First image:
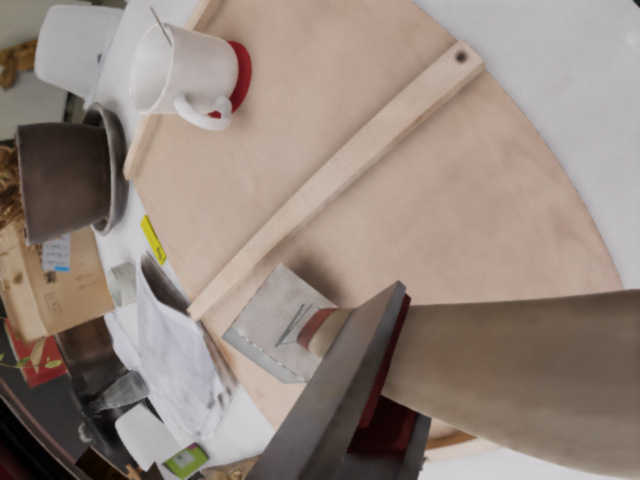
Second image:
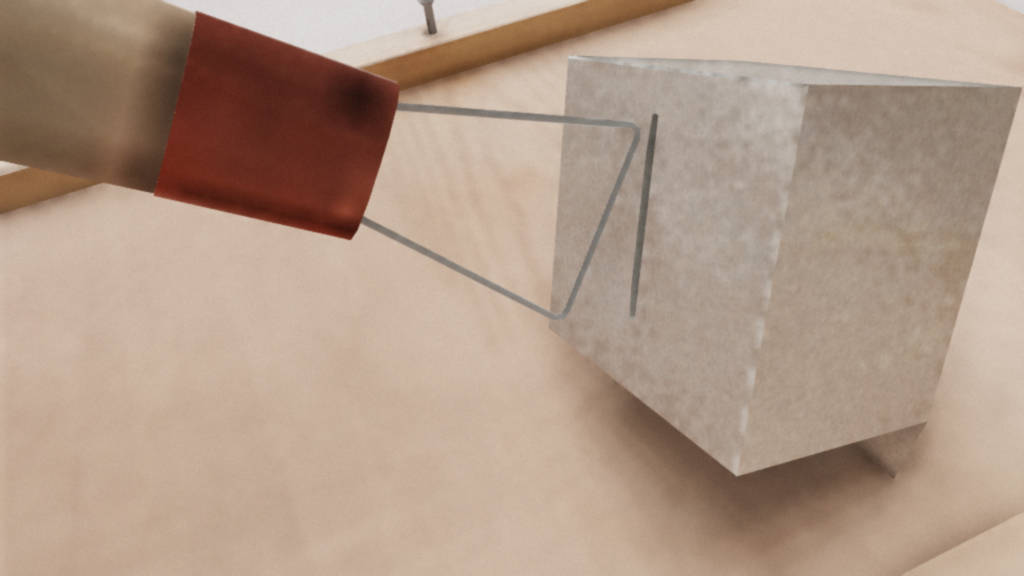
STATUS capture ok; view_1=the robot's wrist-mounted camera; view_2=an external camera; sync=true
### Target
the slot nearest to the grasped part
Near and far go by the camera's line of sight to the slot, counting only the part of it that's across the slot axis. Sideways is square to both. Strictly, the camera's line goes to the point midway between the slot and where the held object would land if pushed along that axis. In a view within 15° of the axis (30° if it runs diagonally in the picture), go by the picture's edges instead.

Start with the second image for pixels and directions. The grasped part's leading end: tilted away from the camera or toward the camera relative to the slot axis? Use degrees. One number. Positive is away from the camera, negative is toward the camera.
6

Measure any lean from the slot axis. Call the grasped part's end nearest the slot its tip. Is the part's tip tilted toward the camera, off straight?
No.

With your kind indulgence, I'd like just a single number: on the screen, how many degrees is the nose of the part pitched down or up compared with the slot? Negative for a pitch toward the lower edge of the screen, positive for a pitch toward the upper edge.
-17°

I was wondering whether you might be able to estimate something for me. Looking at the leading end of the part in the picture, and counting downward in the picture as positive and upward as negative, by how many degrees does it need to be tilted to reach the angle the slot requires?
-17°

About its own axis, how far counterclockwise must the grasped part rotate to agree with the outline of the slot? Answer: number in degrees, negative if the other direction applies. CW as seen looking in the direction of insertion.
3

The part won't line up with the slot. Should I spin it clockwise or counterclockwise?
Spin it 3° counterclockwise.

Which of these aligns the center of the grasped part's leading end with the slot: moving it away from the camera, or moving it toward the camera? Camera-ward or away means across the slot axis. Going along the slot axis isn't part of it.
toward

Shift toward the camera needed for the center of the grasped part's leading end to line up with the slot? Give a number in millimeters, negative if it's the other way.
2

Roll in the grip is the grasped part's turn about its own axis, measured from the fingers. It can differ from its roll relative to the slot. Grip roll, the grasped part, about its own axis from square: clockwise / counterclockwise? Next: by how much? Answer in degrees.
clockwise, 1°

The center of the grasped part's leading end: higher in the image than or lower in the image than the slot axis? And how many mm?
lower, 1 mm

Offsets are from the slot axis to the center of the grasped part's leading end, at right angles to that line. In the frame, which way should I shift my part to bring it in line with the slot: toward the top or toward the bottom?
top

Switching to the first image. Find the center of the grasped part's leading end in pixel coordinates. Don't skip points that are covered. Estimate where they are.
(296, 322)

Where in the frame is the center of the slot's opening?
(290, 325)

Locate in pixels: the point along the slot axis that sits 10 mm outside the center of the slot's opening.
(295, 322)

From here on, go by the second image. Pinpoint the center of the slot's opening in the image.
(642, 221)

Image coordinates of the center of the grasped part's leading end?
(603, 228)

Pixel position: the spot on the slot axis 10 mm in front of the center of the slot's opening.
(599, 224)

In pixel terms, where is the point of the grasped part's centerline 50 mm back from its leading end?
(364, 157)

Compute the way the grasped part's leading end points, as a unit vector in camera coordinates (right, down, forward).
[0.84, 0.19, 0.51]

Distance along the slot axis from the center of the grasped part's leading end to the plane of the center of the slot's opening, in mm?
8 mm

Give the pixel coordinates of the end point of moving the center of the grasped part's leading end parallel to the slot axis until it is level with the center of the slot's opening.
(637, 225)

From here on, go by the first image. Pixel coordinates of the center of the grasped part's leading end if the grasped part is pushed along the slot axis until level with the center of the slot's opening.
(292, 324)

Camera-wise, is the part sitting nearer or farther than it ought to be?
farther

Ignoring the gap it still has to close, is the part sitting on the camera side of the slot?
No

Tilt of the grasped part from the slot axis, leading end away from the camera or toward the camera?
away
